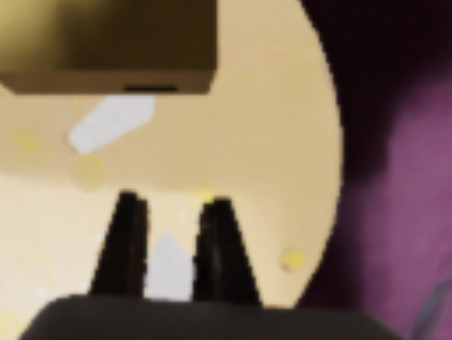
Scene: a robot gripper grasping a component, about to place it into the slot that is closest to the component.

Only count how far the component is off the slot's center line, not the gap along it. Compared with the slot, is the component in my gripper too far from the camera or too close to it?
It's too close to the camera.

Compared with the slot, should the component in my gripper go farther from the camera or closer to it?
It should go farther from the camera.

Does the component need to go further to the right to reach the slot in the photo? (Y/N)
N

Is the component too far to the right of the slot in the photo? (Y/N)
Y
